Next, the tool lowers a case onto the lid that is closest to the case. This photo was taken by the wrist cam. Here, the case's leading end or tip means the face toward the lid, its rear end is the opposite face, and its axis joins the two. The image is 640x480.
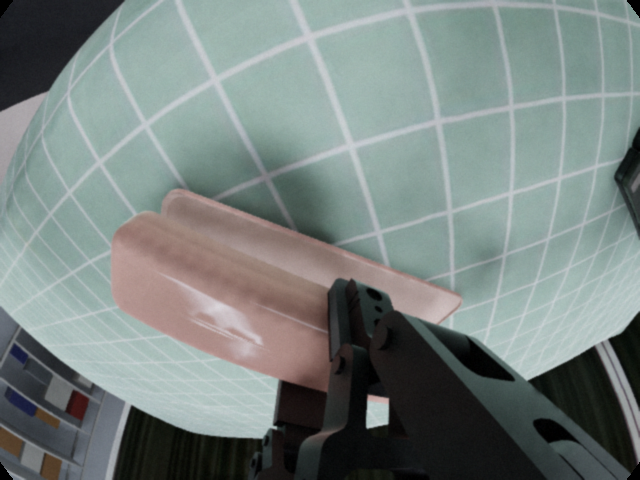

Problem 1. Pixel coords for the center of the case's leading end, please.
(326,330)

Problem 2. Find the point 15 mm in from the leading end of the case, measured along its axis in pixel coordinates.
(326,355)

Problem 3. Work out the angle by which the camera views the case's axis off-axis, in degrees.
45

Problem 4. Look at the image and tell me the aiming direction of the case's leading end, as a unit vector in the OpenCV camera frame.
[0.00, -0.43, 0.90]

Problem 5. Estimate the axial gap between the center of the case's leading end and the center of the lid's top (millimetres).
35.8

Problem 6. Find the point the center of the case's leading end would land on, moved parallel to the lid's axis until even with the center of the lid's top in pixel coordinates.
(324,274)

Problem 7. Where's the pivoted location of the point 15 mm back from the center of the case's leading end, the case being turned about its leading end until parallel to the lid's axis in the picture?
(326,359)

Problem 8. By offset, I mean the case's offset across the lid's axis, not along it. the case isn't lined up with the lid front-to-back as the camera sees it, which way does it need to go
back, away from the camera

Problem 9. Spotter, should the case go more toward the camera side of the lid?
No

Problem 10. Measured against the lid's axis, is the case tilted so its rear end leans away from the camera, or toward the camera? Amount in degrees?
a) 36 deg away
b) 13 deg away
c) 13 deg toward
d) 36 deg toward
c

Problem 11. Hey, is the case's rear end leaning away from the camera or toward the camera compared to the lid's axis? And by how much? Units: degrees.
13 deg toward

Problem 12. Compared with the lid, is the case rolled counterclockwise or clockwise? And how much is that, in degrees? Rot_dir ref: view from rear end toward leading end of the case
0 deg
